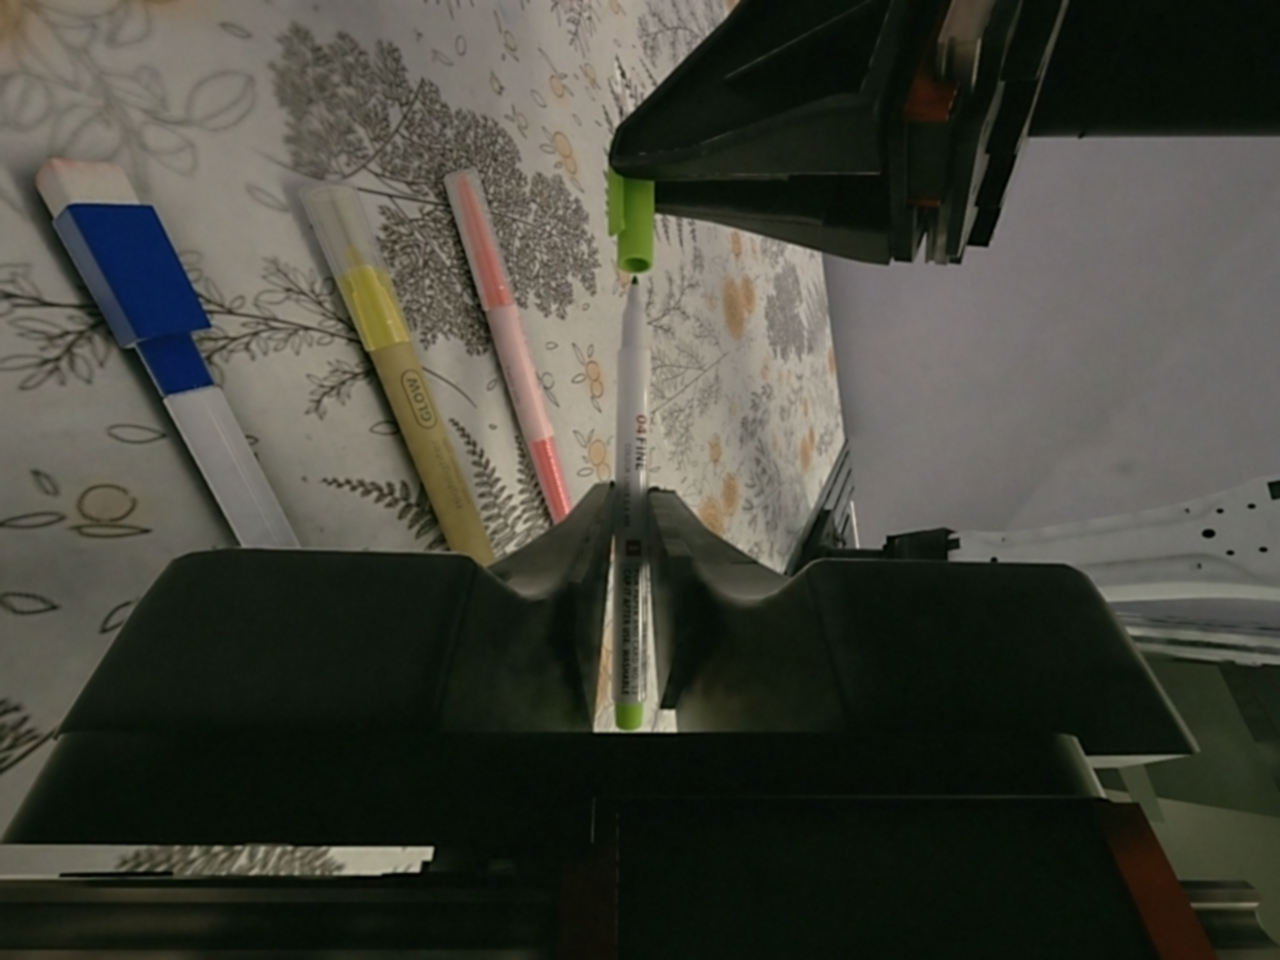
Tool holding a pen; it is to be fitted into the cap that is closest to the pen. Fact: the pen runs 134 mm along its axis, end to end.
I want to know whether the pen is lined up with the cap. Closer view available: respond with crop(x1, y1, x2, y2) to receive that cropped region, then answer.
crop(580, 220, 740, 380)
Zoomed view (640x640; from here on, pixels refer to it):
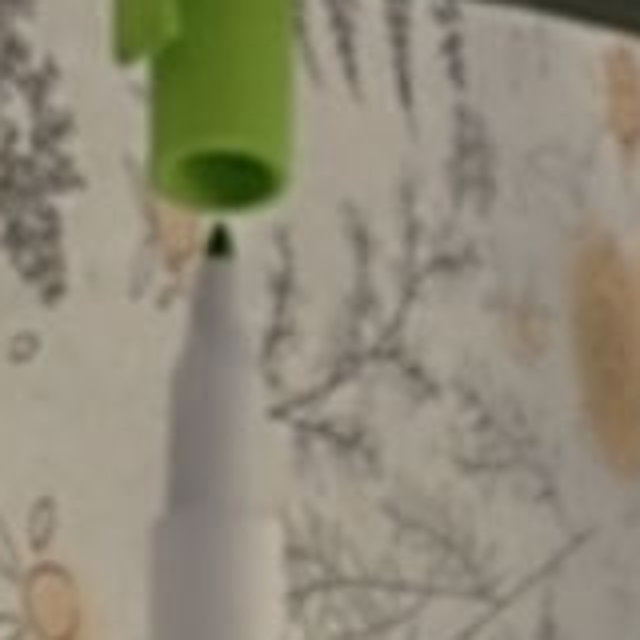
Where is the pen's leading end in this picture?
[220, 220]
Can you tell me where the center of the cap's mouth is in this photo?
[220, 179]
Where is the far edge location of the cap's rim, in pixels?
[220, 206]
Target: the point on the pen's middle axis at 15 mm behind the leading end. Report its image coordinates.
[217, 415]
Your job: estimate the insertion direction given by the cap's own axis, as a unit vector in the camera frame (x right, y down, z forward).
[0.01, -1.00, 0.10]
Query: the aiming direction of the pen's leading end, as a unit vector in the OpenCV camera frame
[0.01, -1.00, 0.05]
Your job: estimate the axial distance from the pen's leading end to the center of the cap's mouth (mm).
4
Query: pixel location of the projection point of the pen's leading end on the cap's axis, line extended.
[220, 232]
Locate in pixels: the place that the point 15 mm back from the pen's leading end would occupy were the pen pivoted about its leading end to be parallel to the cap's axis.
[218, 411]
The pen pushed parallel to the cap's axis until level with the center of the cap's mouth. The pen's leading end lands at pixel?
[220, 166]
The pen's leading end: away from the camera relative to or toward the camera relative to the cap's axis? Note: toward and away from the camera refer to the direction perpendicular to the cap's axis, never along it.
toward
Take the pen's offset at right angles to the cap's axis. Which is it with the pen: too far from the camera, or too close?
Too close to the camera, 2 mm.
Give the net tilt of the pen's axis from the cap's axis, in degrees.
2.8
